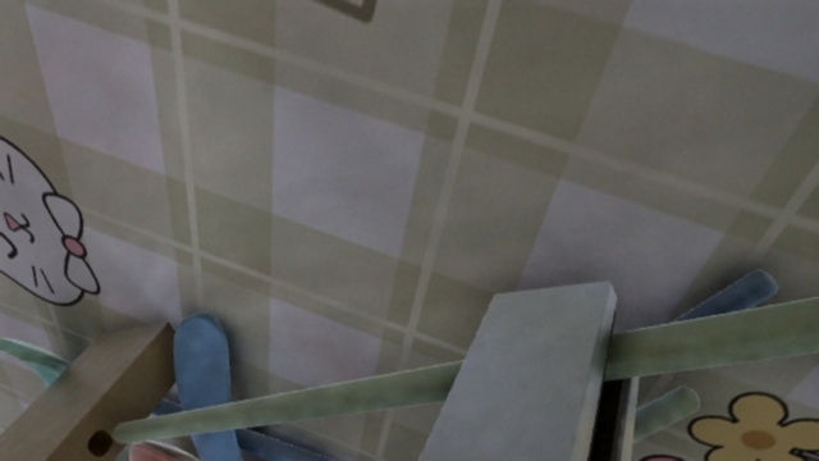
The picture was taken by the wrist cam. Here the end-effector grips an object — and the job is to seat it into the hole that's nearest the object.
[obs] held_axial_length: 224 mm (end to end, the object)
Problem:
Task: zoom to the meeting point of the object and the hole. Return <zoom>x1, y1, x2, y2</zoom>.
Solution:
<zoom>40, 311, 190, 461</zoom>
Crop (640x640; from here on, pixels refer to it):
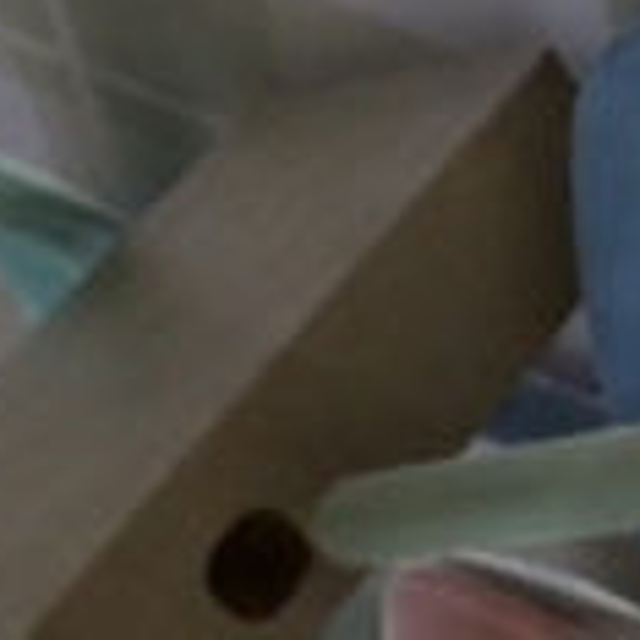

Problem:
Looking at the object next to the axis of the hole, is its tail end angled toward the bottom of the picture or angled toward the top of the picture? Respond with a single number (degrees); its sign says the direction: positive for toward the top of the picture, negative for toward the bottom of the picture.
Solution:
4

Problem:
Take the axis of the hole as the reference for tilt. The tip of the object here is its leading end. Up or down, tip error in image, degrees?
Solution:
Down 4°

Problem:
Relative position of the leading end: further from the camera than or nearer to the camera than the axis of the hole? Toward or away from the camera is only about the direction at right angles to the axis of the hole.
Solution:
Further

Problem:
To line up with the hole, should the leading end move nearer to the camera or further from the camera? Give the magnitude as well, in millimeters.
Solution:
Nearer, 2.0 mm

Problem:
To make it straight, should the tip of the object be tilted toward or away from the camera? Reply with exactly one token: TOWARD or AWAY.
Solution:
AWAY

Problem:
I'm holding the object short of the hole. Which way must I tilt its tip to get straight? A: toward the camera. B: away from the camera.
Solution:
B

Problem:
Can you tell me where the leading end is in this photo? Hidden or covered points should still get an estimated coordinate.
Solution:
[339, 523]

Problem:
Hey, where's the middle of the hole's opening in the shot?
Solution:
[259, 564]

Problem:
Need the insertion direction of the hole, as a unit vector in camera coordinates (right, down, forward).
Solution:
[-0.84, 0.20, 0.51]

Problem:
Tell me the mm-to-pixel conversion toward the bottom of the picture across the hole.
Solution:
16.6

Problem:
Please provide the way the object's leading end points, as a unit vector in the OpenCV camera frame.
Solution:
[-0.86, 0.25, 0.44]

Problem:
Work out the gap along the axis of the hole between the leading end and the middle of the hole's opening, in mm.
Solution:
5.2 mm

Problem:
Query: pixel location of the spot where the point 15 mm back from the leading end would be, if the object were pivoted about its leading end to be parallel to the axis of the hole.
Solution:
[483, 515]

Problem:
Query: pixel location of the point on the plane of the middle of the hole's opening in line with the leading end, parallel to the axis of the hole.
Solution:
[292, 526]
